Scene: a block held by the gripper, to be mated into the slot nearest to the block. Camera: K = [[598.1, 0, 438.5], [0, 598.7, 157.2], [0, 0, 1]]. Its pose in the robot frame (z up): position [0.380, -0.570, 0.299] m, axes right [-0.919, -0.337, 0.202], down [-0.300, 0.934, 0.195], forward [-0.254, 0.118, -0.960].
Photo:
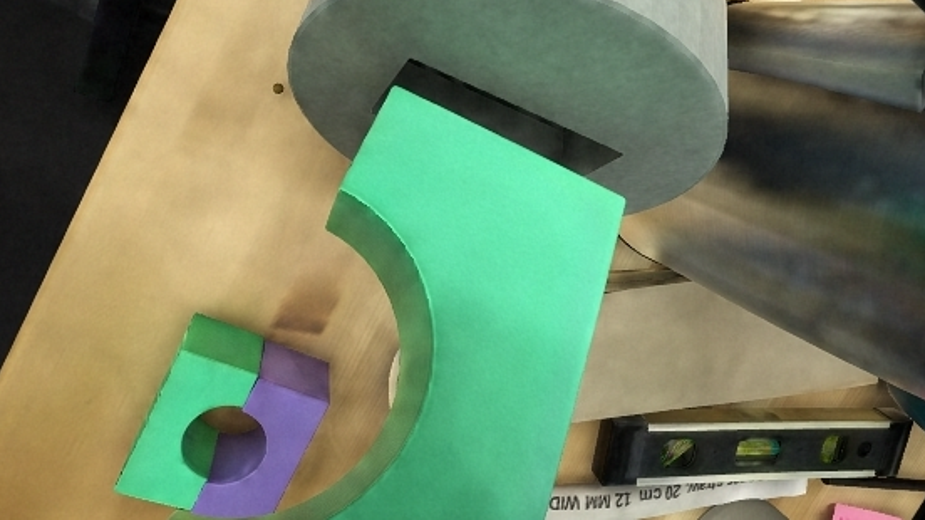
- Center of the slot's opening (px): (493, 132)
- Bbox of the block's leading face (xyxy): [372, 81, 627, 234]
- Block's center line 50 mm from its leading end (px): (431, 314)
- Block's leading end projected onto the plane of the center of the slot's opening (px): (498, 126)
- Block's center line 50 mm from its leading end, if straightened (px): (458, 323)

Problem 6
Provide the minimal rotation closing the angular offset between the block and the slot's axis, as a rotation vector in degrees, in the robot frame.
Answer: [2, -5, 7]

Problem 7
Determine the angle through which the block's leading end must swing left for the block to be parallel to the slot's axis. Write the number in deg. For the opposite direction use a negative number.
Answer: +8.7

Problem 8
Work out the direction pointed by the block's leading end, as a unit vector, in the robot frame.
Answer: [-0.21, -0.82, -0.53]

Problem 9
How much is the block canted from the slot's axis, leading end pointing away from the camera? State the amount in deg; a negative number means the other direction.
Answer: +1.2

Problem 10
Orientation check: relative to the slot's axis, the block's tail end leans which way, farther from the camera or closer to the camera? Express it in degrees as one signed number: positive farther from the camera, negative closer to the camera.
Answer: -1.2

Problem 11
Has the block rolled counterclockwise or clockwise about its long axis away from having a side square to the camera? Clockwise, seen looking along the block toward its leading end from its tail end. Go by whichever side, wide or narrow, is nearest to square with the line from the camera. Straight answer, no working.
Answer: Clockwise

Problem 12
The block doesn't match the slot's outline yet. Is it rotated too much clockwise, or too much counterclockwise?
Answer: It's rotated too much counterclockwise.

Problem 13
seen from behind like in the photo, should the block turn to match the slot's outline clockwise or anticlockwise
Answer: clockwise

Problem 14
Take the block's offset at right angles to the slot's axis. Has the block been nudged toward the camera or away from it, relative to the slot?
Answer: Toward it
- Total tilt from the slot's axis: 8.8 degrees
